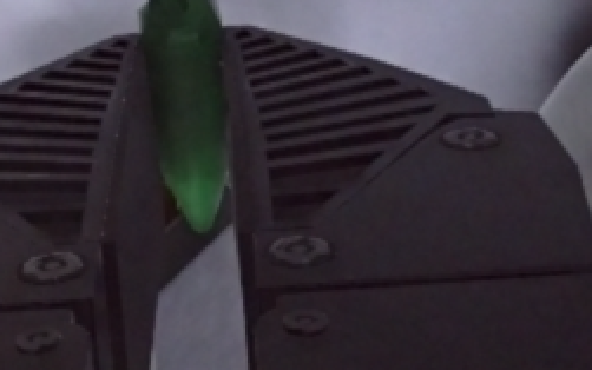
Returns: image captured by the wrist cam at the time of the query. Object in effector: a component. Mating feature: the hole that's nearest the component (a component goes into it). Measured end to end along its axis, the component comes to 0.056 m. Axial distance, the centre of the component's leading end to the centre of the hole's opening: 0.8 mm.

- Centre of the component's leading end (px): (202, 224)
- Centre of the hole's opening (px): (137, 207)
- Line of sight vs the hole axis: 48°
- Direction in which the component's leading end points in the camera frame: [0.09, 0.71, 0.70]
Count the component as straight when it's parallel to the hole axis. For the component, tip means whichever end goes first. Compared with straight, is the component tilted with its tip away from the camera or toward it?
It's tilted with its tip away from the camera.
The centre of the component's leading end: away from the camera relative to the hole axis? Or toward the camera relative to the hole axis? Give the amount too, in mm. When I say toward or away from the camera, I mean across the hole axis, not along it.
5.9 mm toward
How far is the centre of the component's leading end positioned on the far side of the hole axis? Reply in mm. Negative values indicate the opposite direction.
-5.9
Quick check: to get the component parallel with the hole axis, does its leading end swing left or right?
Left
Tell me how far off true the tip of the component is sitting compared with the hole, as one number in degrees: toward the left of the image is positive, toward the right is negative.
-2°
